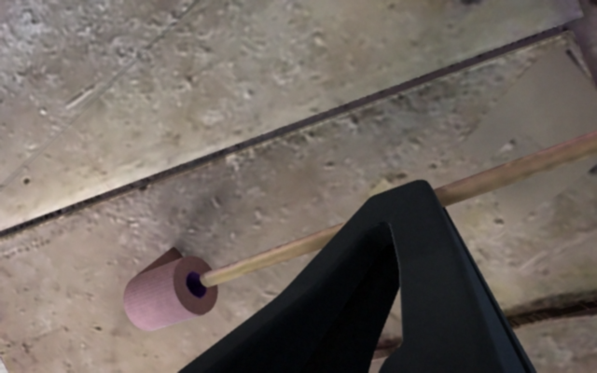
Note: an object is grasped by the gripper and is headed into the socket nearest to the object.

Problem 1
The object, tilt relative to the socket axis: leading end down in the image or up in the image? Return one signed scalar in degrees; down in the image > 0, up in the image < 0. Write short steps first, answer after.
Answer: Leading end at (205, 280)
50 mm back along its center line: (357, 226)
If it were straight, that would be at (357, 226)
The difference has a component of 0.0 px up in the image
At about 4.4 px/mm, that's 0.0 / 4.4 = 0.0 mm
Its back end leans asin(0.0 / 50) = 0° that way
Answer: 0

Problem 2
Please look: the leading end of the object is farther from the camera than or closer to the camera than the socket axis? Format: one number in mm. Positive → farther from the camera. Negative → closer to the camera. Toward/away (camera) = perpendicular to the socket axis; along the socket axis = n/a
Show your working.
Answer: Leading end at (205, 280), socket at (196, 284)
Gap along the axis ≈ 1.1 mm
Pushed straight in, it lands at (202, 281)
Its miss has a component of 6.7 px farther from the camera
Scale that way ≈ 2.62 px/mm
Offset = 6.7 / 2.62 = 2.6 mm
Answer: +2.6
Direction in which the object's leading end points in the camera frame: [-0.78, 0.33, 0.53]
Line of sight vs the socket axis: 45°
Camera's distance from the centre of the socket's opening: 16.1 cm
